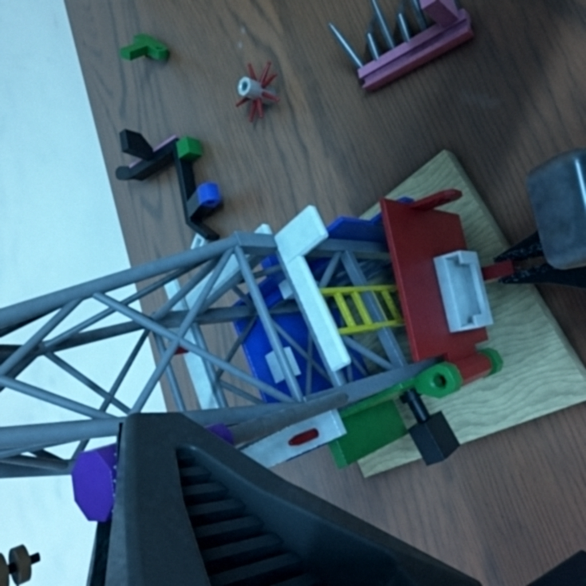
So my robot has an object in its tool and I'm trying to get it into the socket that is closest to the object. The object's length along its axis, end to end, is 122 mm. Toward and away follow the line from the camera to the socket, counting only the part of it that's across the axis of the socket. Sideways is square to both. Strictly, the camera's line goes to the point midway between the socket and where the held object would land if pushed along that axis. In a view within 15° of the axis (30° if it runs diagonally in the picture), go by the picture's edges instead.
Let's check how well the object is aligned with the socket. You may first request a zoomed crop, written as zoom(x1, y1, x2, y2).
zoom(270, 270, 470, 470)
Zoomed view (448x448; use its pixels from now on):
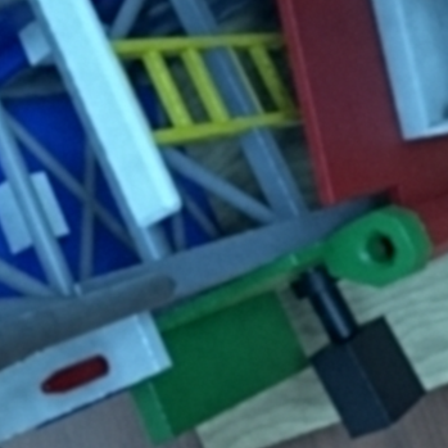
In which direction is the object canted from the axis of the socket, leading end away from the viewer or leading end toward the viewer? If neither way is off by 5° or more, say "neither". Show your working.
If it were straight, the object would be seen about 38° from end-on
It's seen about 29° from end-on
Its back end leans 38 - 29 = 9° toward the viewer, so its leading end points away from the viewer
Answer: Away
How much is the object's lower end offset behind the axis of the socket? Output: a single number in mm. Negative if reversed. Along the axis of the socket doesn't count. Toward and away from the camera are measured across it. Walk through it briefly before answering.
Leading end at (171, 284), socket at (377, 249)
Gap along the axis ≈ 64.4 mm
Pushed straight in, it lands at (330, 230)
Its miss has a component of 35.6 px away from the viewer
Scale that way ≈ 3.85 px/mm
Offset = 35.6 / 3.85 = 9.2 mm
Answer: 9.2
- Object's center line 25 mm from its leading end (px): (105, 307)
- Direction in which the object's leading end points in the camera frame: [0.55, 0.02, 0.83]
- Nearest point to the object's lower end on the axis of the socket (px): (223, 310)
